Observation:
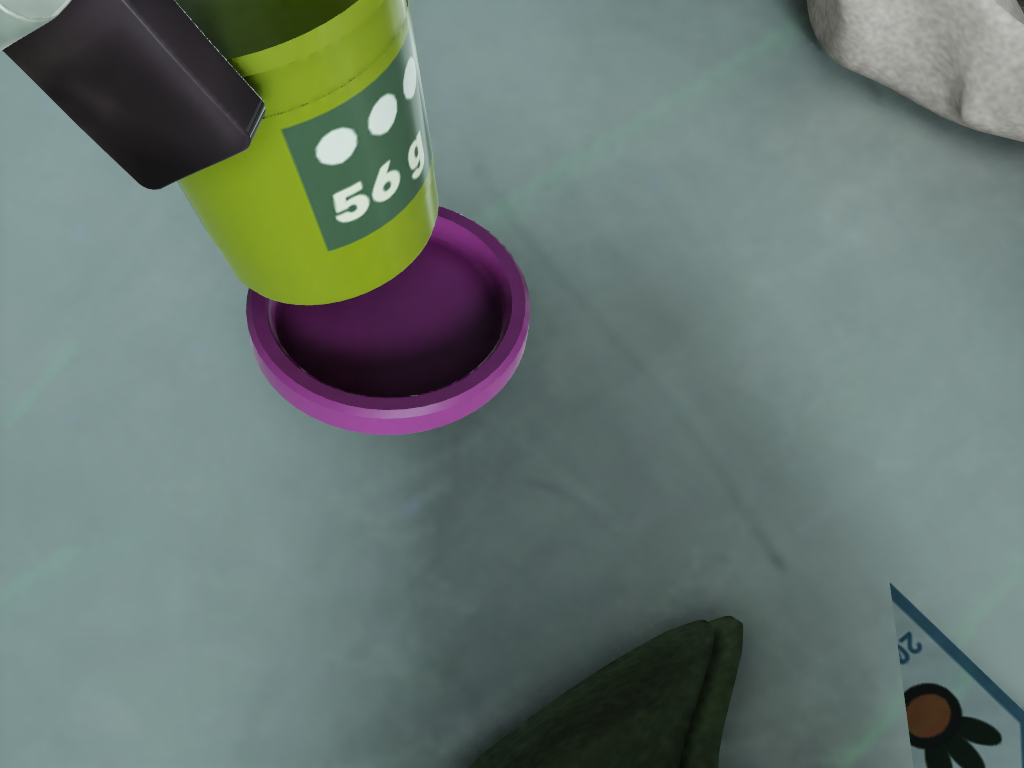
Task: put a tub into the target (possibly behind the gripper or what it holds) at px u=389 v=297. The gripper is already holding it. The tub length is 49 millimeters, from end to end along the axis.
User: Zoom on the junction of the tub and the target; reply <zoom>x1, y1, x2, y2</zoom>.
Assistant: <zoom>0, 0, 610, 610</zoom>
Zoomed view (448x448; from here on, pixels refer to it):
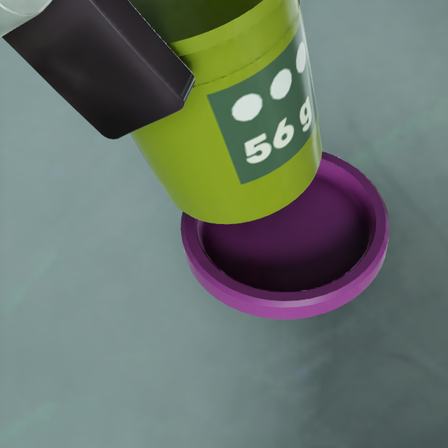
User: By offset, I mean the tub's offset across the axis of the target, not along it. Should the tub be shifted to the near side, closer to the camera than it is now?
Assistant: Yes
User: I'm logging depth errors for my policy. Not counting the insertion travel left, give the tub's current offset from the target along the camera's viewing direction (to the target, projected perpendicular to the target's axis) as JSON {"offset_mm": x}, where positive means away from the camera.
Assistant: {"offset_mm": 6}
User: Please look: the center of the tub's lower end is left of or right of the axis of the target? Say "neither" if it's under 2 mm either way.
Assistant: left
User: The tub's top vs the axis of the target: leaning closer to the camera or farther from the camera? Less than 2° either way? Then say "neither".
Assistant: farther
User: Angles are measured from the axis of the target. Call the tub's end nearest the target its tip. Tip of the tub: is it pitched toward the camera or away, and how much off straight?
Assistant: Toward, 5°
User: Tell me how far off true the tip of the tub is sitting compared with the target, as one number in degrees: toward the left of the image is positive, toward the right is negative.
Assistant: -13°
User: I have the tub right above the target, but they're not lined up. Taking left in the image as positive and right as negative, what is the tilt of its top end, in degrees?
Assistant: 13°
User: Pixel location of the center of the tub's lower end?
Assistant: (245, 167)
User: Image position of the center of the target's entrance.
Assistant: (286, 218)
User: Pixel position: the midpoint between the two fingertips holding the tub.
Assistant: (209, 32)
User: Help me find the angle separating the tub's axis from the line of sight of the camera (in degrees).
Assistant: 50
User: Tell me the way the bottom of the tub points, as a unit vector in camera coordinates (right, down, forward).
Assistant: [0.16, 0.62, 0.77]
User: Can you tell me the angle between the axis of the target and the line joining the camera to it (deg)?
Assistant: 39
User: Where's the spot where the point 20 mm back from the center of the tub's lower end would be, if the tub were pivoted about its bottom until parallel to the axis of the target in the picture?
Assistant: (240, 102)
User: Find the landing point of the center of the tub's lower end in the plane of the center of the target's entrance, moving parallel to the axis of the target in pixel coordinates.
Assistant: (247, 201)
